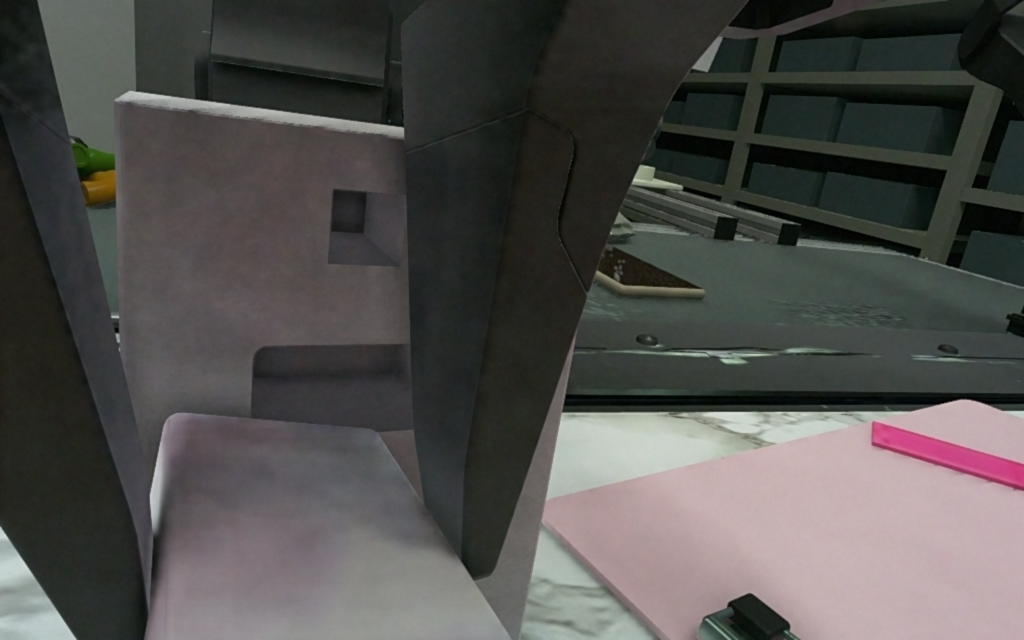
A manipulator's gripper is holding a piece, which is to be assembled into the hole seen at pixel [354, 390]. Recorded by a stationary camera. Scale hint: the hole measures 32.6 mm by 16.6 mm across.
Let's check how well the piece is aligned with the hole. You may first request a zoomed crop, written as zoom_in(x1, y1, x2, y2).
zoom_in(0, 20, 620, 640)
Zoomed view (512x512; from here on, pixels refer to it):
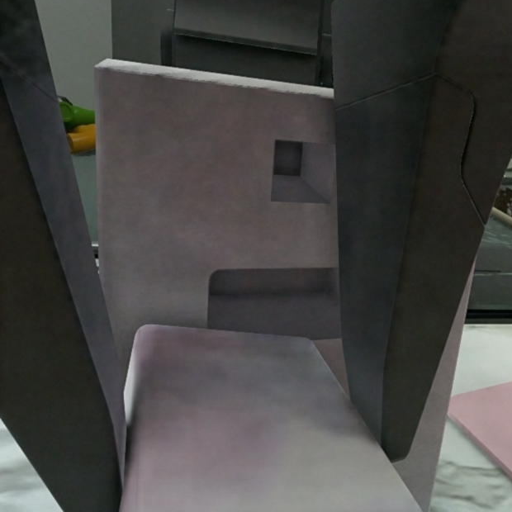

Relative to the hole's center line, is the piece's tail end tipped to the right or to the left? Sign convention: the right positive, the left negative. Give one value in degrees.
1

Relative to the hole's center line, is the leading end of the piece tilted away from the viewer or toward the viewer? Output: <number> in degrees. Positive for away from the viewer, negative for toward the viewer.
4

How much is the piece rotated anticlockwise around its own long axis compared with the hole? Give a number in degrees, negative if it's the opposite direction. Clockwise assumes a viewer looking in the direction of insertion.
-9

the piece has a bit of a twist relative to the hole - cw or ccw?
cw

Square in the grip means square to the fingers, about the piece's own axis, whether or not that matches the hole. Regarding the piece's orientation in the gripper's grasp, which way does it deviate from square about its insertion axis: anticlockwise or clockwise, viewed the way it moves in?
Clockwise

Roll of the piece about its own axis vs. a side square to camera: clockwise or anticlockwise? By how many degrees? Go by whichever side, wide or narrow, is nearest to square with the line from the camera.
24° clockwise

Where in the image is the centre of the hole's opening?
(292, 305)

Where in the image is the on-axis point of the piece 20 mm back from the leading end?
(239, 423)

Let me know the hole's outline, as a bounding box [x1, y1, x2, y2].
[206, 266, 371, 348]

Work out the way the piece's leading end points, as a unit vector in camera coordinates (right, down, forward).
[-0.43, -0.25, 0.87]

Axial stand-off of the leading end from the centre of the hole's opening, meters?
0.0115 m

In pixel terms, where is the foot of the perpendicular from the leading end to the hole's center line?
(306, 331)

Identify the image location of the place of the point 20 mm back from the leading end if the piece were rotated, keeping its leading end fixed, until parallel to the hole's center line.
(239, 432)

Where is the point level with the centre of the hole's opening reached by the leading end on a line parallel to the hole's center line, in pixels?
(216, 335)
